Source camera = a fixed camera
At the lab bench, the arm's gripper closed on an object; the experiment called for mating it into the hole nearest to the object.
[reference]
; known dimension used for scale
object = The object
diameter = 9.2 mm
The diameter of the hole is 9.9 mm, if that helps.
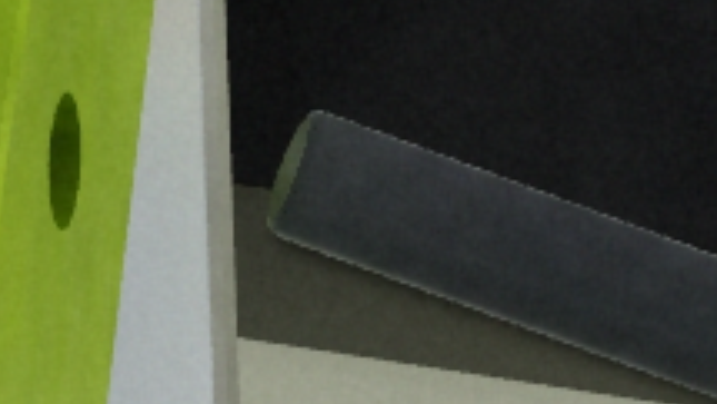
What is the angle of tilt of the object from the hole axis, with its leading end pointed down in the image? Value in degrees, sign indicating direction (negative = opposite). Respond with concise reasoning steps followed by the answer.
Leading end at (288, 169)
20 mm back along its center line: (563, 270)
If it were straight, that would be at (594, 181)
The difference has a component of 91.8 px down in the image
At about 14.96 px/mm, that's 91.8 / 14.96 = 6.1 mm
Its tail end leans asin(6.1 / 20) = 18° that way, so its leading end points up in the image
Answer: -18
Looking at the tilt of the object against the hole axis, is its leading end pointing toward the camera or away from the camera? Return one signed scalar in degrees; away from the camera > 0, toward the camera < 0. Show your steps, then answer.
If it were straight, the object would be seen about 82° from end-on
It's seen about 99° from end-on
Its tail end leans 99 - 82 = 17° away from the camera, so its leading end points toward the camera
Answer: -17
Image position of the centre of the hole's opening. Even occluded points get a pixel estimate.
(65, 161)
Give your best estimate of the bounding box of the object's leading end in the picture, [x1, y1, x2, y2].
[263, 106, 313, 232]
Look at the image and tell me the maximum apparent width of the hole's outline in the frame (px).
139 px
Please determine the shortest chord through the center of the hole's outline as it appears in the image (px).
32 px
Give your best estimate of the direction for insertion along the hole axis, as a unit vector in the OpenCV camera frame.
[-0.95, -0.03, 0.30]
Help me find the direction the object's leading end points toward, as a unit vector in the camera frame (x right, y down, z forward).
[-0.94, -0.34, 0.01]
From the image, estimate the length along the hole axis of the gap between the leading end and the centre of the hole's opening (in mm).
15.6 mm
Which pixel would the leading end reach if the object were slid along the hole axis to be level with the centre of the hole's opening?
(65, 160)
